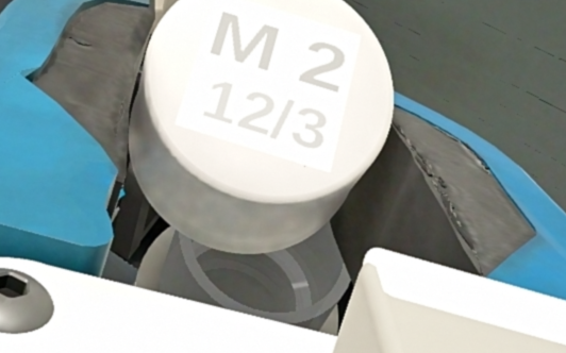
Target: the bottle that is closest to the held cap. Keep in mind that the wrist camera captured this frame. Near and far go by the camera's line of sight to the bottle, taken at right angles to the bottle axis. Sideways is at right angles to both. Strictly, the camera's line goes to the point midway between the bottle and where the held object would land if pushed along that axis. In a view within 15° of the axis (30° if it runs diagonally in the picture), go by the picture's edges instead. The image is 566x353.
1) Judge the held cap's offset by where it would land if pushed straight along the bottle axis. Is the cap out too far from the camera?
Yes

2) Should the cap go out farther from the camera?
No

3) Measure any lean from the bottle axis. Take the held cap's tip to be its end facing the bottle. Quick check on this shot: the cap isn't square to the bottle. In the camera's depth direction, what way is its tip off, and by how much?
Away from the camera, 16°

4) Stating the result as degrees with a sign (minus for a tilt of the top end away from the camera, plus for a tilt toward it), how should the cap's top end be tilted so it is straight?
-16°

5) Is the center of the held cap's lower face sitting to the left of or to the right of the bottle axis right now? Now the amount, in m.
left, 0.0114 m

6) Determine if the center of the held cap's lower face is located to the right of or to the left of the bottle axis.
left

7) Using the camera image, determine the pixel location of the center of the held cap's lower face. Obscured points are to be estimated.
(243, 139)

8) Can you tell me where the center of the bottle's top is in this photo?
(267, 238)

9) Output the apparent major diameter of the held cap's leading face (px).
230 px

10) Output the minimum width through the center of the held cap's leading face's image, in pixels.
211 px

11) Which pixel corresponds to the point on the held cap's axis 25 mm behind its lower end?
(268, 83)

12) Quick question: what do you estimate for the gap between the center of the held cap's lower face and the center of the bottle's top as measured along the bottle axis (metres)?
0.0209 m

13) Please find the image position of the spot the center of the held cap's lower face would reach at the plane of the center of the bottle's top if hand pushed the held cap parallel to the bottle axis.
(219, 201)
